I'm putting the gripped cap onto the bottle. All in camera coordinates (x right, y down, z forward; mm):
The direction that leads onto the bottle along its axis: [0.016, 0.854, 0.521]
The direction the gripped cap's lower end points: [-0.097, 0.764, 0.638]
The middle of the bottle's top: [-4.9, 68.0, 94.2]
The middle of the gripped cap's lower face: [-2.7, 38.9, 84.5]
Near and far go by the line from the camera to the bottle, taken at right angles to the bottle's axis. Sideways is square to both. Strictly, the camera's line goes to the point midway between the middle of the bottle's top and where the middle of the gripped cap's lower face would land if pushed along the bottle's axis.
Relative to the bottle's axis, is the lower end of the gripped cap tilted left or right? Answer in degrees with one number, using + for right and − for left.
-5.5
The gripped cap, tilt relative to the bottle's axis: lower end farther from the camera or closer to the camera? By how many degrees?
9.1° farther
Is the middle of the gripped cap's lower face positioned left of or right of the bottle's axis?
Right
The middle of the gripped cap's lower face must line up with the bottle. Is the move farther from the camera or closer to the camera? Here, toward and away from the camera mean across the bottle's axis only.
Closer
